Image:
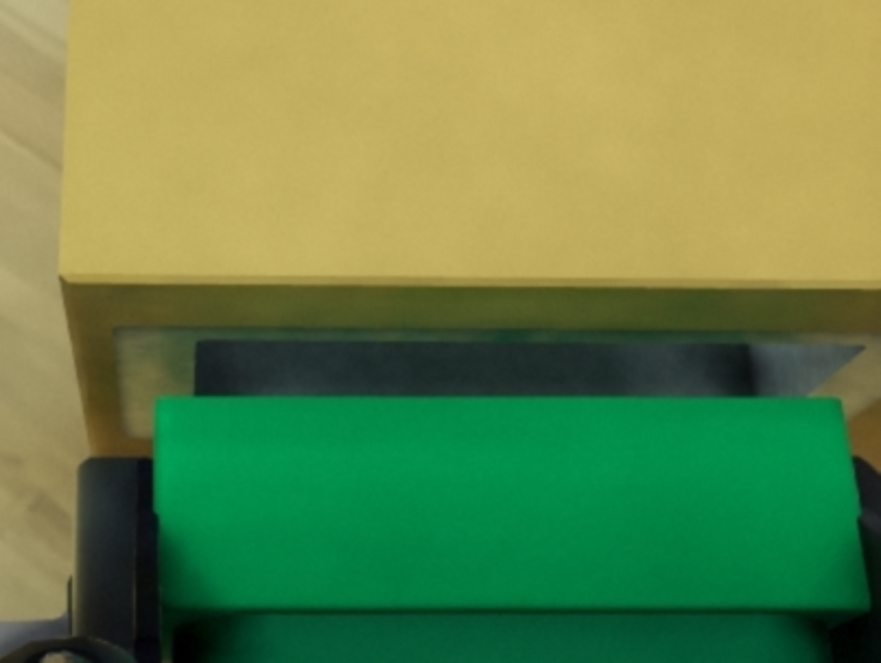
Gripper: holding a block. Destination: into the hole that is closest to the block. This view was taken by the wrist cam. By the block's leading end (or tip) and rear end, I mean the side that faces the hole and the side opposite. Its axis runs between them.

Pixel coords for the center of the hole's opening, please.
[502, 390]
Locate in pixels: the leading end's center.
[471, 441]
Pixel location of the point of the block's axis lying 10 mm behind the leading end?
[479, 542]
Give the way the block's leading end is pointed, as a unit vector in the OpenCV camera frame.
[0.00, -0.90, 0.43]
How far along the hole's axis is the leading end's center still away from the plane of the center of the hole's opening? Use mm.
6.5 mm
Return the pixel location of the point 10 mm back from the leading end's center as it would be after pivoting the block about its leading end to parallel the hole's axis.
[478, 542]
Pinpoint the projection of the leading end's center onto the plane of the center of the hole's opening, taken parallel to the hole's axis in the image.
[466, 378]
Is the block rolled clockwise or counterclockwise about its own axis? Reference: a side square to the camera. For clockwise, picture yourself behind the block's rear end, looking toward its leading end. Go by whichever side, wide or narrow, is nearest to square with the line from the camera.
Clockwise
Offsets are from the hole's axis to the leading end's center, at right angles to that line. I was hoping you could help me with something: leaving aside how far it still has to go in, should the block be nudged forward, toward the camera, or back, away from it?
back
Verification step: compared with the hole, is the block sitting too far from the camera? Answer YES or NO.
NO
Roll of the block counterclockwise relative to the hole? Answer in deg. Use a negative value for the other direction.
0
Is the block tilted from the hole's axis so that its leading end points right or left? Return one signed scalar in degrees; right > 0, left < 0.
-1
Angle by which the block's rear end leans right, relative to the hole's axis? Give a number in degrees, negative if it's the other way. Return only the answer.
1
